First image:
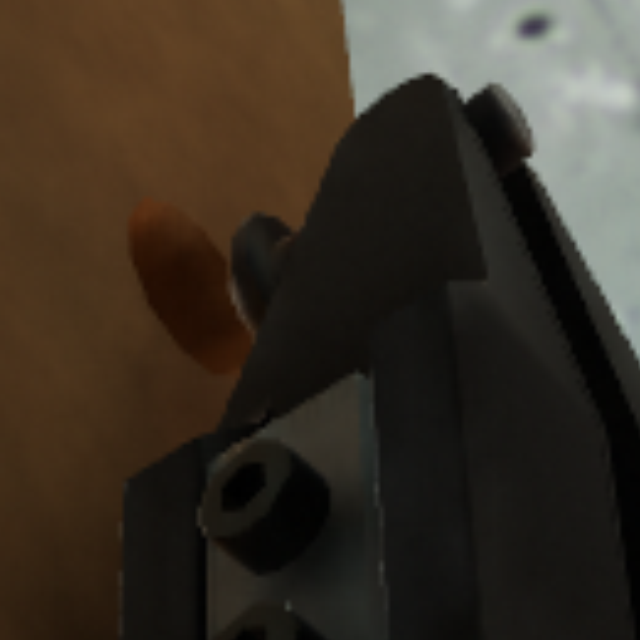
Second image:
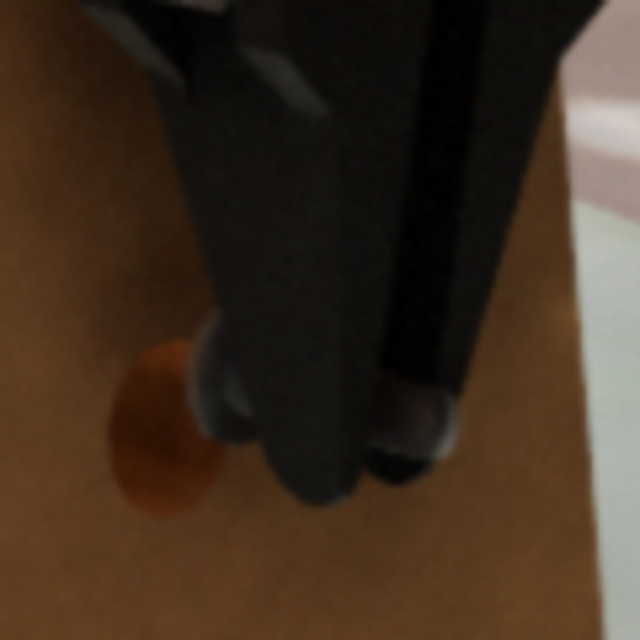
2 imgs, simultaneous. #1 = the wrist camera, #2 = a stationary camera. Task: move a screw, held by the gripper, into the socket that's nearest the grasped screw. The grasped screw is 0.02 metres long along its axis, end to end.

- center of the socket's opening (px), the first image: [191, 287]
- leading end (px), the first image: [259, 306]
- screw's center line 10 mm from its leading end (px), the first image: [392, 221]
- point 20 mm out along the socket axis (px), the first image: [451, 116]
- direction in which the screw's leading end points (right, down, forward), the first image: [-0.78, 0.53, 0.33]
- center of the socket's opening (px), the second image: [170, 429]
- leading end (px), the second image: [217, 369]
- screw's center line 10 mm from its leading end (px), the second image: [321, 396]
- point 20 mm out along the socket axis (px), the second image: [378, 485]
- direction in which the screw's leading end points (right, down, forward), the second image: [-0.70, -0.17, 0.69]
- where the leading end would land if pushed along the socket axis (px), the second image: [165, 355]
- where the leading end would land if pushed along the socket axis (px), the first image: [193, 349]

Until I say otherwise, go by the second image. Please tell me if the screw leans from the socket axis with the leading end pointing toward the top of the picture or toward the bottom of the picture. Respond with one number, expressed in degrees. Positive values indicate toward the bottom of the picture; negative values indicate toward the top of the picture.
0

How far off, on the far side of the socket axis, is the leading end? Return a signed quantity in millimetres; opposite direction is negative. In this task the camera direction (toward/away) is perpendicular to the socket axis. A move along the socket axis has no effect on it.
-2.3
